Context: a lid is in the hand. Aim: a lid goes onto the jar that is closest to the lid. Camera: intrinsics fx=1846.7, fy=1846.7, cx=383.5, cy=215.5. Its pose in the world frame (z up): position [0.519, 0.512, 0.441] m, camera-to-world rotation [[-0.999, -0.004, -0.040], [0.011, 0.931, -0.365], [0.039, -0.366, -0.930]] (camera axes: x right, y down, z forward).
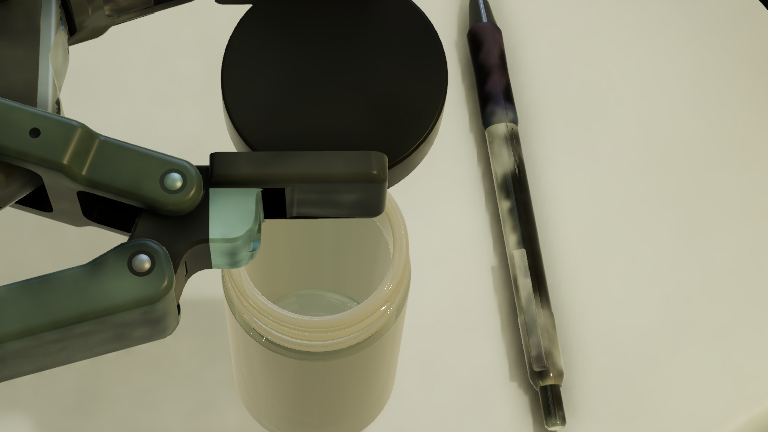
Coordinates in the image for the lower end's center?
[333, 98]
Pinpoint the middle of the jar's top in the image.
[316, 241]
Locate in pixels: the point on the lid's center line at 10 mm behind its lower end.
[334, 79]
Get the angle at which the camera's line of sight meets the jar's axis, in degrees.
21 degrees
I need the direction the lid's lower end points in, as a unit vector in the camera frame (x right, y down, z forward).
[-0.04, 0.35, 0.93]
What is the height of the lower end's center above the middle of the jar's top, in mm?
27.4 mm
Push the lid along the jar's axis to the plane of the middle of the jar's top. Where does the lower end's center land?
[332, 146]
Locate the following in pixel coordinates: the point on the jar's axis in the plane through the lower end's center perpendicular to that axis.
[317, 197]
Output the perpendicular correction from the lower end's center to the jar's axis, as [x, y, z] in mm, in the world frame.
[3.7, 24.5, 0.0]
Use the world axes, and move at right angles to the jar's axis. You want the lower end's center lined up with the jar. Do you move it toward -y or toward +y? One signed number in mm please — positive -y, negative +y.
-24.5
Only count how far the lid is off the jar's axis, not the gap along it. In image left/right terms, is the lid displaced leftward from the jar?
No
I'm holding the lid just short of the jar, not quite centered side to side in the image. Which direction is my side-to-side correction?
Leftward.
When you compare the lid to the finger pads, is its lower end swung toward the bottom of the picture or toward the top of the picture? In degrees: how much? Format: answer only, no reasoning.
Up, 1 degree
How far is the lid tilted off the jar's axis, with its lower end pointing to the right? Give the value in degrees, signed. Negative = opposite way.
0
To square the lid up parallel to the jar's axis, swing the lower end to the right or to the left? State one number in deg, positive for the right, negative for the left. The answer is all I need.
0
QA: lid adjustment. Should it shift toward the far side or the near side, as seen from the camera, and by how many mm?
Near side, 24.5 mm
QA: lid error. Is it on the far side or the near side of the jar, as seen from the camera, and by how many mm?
Far side, 24.5 mm
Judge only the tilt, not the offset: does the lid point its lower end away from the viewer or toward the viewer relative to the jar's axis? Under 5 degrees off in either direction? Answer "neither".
neither
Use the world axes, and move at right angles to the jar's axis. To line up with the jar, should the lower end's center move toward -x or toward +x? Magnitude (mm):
+x, 3.7 mm
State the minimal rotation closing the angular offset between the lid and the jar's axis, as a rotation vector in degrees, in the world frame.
[1, 0, 0]
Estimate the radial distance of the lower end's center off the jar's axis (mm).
24.7 mm
